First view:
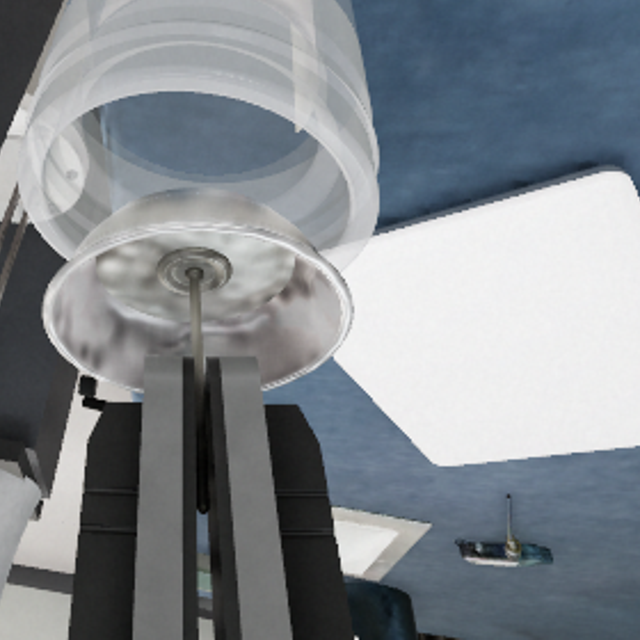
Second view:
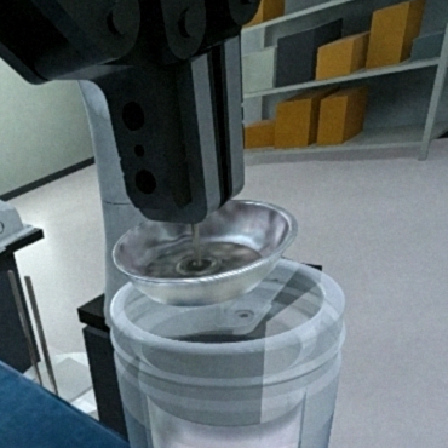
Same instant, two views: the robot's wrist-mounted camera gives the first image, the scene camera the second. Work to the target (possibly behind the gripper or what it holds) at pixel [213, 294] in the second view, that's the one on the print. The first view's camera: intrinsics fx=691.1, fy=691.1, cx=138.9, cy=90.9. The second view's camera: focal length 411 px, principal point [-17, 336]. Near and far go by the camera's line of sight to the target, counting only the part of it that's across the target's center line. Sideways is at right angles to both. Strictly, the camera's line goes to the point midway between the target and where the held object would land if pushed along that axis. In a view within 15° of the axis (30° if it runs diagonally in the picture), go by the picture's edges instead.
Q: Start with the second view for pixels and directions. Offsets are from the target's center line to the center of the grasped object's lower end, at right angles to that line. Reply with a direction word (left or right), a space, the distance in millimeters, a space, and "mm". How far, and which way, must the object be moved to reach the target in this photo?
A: right 4 mm

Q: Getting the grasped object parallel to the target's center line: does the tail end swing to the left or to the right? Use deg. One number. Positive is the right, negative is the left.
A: +3

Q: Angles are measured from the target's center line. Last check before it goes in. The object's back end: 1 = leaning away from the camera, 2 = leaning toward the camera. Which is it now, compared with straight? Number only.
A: 2

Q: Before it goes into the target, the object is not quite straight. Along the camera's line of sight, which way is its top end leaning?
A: Toward the camera

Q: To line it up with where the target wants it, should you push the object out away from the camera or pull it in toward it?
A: Pull in
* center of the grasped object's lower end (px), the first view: [193, 246]
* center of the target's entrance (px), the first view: [190, 210]
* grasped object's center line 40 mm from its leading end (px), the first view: [202, 505]
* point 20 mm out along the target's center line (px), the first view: [177, 314]
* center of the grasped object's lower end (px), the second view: [199, 279]
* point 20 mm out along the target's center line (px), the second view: [212, 232]
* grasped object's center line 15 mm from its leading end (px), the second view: [195, 236]
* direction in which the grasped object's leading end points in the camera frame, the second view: [0.36, 0.77, 0.53]
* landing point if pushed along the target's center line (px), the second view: [200, 293]
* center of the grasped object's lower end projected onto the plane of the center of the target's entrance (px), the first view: [195, 224]

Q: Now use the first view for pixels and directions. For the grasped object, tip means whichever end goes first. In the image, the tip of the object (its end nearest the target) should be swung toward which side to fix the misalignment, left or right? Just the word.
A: right

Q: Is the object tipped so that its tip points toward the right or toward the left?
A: Its tip points toward the left.
